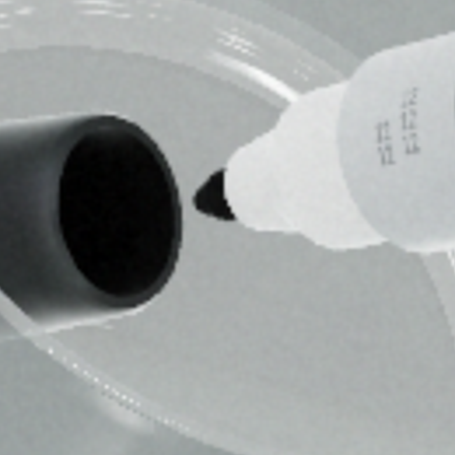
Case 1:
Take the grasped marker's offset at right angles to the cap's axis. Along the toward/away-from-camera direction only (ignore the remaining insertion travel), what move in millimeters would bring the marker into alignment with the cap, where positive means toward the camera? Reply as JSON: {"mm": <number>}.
{"mm": 1.6}
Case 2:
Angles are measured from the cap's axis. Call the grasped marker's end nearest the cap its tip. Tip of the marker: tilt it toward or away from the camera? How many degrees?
Toward, 5°
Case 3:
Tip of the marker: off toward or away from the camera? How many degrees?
Away, 5°
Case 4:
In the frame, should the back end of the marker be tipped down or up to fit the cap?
down
